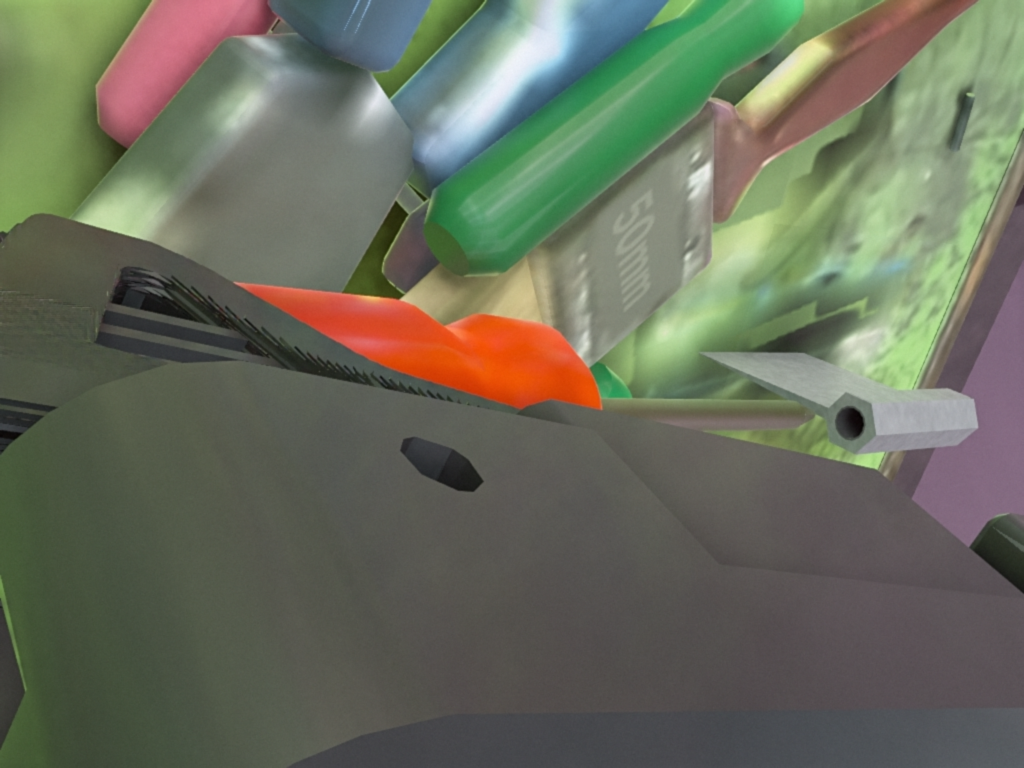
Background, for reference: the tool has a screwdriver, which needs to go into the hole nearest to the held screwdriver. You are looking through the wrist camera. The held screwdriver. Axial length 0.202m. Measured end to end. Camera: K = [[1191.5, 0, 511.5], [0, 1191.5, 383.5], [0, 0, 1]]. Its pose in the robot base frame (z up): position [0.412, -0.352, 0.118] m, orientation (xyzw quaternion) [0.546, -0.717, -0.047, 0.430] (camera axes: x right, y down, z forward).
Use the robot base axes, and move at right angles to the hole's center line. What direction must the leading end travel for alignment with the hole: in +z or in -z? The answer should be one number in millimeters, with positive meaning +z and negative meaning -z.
3

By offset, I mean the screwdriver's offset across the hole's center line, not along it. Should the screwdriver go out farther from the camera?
No

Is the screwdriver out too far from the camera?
Yes

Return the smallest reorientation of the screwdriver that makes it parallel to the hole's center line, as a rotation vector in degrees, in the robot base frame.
[-6, 3, 6]

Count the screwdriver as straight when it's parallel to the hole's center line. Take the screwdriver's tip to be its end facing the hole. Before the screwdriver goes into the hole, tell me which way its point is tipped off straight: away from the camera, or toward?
Away

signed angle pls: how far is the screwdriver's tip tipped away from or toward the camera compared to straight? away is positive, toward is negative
+9°

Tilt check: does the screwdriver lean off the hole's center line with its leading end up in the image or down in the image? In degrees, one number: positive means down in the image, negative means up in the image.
1

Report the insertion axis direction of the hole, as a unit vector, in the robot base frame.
[-0.46, -0.89, 0.00]

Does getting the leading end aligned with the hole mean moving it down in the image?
yes

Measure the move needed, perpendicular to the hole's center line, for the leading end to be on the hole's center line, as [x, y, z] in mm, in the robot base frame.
[-0.4, 0.2, 3.2]

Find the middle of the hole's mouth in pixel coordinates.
(850, 423)

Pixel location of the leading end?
(811, 414)

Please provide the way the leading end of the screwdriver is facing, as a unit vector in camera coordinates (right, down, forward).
[0.64, 0.01, 0.77]

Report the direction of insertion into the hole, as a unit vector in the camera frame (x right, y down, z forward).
[0.75, -0.01, 0.67]

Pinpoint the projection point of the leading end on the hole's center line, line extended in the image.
(821, 424)

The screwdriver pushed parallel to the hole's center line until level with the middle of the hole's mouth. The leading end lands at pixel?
(840, 413)

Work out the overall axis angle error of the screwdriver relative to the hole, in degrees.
9°
